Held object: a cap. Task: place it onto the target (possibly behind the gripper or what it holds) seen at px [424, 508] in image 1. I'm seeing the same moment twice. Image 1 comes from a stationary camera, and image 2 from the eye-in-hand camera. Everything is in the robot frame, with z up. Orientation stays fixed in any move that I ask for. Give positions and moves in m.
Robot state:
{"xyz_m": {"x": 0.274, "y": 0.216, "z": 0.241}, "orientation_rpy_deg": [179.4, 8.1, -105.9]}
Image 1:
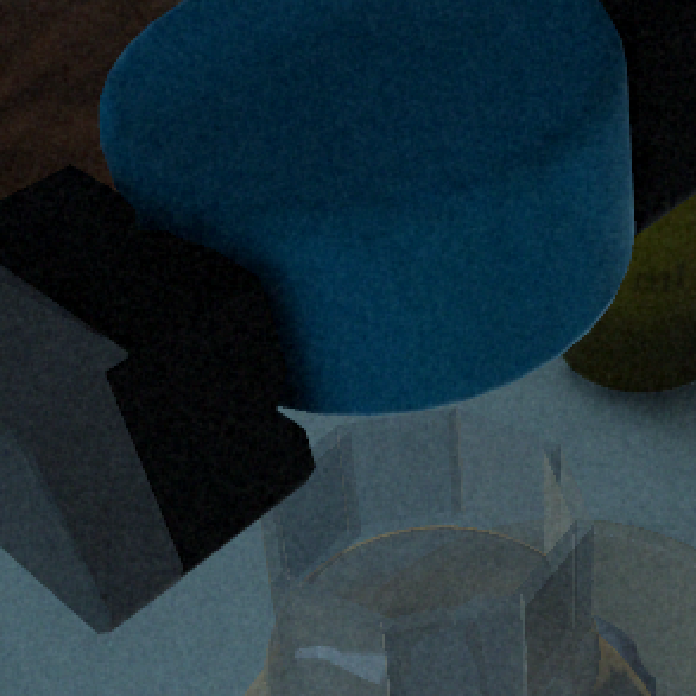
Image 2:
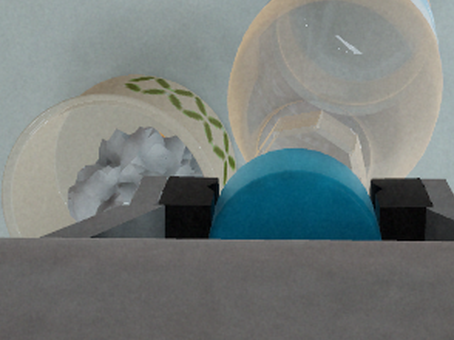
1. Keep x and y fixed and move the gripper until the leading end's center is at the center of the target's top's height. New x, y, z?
{"x": 0.274, "y": 0.216, "z": 0.219}
